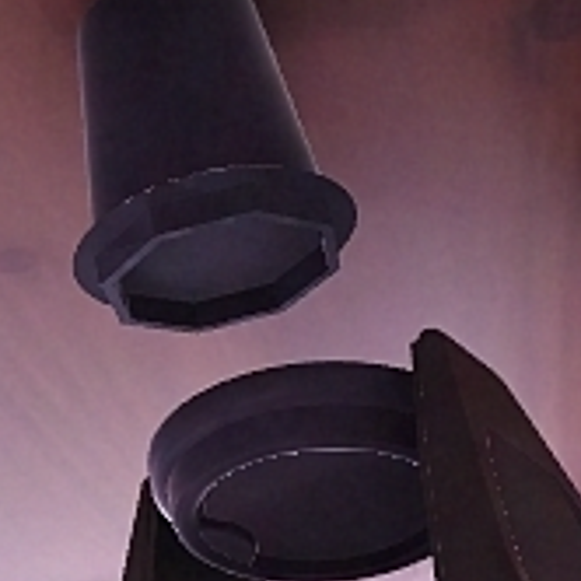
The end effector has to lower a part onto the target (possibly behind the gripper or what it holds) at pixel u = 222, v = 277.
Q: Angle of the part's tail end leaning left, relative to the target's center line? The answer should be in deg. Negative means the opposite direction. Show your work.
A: Leading end at (319, 457)
10 mm back along its center line: (325, 542)
If it were straight, that would be at (341, 547)
The difference has a component of 15.0 px left
At about 9.84 px/mm, that's 15.0 / 9.84 = 1.5 mm
Its tail end leans asin(1.5 / 10) = 9° that way, so its leading end points right
=> 9
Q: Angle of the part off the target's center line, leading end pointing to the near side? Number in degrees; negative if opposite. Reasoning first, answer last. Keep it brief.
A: If it were straight, the part would be seen about 71° from end-on
It's seen about 59° from end-on
Its tail end leans 71 - 59 = 12° to the near side, so its leading end points to the far side
=> -12
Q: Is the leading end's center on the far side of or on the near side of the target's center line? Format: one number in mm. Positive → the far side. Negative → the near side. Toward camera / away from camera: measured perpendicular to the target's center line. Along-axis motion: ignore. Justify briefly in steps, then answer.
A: Leading end at (319, 457), target at (222, 277)
Gap along the axis ≈ 29.5 mm
Pushed straight on, it lands at (259, 217)
Its miss has a component of 49.3 px to the near side
Scale that way ≈ 3.92 px/mm
Offset = 49.3 / 3.92 = 12.6 mm
=> -12.6
